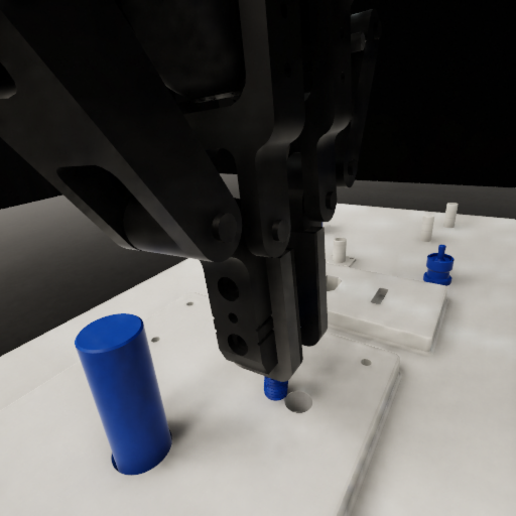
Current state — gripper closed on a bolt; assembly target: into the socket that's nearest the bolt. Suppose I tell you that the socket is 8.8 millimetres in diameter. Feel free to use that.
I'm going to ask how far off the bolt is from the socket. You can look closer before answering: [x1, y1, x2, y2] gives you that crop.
[230, 340, 340, 450]
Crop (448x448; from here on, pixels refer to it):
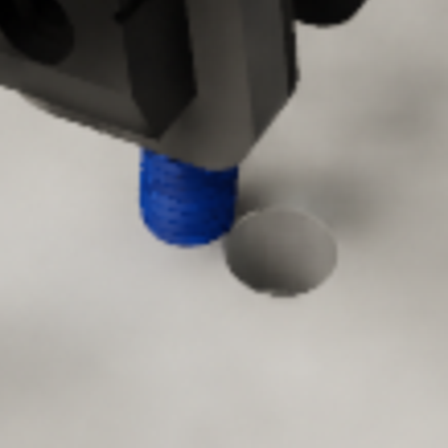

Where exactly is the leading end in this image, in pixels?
(187, 208)

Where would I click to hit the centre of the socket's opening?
(280, 249)

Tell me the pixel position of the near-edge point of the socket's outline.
(284, 294)

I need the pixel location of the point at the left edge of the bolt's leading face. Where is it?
(137, 205)

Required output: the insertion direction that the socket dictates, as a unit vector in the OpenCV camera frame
[0.07, 0.91, 0.40]

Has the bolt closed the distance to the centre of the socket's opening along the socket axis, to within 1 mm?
yes

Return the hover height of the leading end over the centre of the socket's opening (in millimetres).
0.7 mm

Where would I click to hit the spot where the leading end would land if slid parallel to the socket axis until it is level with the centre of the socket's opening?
(187, 214)

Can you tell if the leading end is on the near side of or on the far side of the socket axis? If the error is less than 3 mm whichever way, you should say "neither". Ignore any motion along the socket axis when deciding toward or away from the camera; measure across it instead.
far side

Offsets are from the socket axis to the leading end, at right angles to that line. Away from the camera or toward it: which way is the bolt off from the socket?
away

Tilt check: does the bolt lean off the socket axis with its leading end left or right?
left

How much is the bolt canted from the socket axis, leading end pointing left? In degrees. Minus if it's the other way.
+5
